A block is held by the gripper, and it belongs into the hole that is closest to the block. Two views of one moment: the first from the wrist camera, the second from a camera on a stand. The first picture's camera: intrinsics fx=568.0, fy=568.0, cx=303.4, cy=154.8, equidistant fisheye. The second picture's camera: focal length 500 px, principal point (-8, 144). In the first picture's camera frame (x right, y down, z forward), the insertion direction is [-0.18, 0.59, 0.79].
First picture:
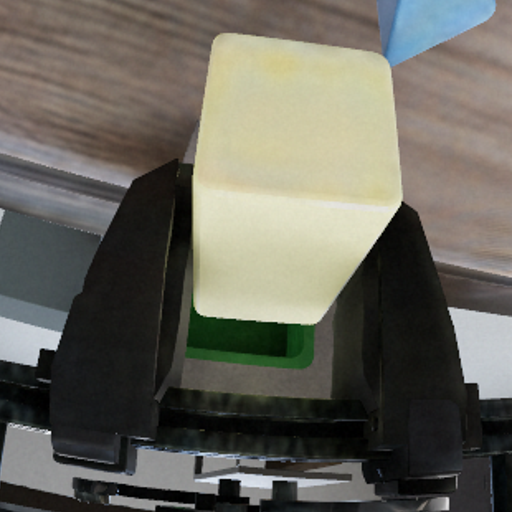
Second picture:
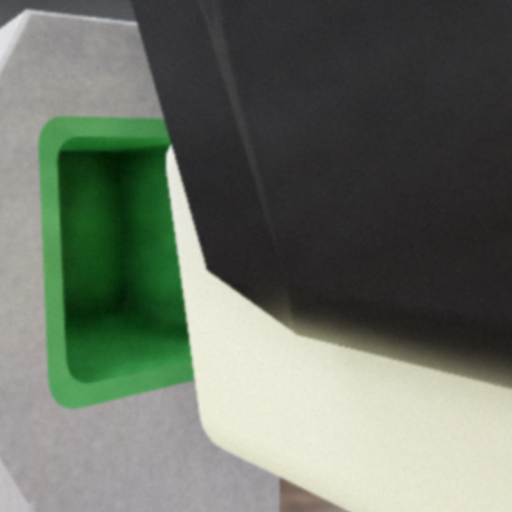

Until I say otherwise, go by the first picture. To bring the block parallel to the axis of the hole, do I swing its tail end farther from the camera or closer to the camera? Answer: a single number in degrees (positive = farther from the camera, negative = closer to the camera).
4
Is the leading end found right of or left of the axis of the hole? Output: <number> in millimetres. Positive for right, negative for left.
2
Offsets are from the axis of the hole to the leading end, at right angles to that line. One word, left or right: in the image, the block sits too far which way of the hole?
right
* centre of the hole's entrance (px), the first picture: (243, 293)
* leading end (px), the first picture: (260, 261)
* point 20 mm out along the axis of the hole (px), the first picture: (251, 261)
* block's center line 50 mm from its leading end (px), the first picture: (293, 149)
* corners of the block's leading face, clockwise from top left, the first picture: (204, 199), (322, 210), (322, 326), (192, 316)
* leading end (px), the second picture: (278, 269)
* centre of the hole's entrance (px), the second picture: (157, 250)
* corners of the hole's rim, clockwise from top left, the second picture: (56, 136), (231, 137), (246, 348), (67, 389)
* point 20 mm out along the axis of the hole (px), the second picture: (279, 269)
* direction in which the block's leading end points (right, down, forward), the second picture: [-0.40, 0.16, 0.90]
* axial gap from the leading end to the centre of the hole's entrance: 22 mm
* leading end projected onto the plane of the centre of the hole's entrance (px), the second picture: (146, 248)
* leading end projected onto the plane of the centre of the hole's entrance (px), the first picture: (251, 295)
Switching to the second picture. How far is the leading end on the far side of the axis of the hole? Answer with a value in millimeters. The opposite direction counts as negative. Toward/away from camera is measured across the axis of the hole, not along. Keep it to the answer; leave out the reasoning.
-2
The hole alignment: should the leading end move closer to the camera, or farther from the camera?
farther
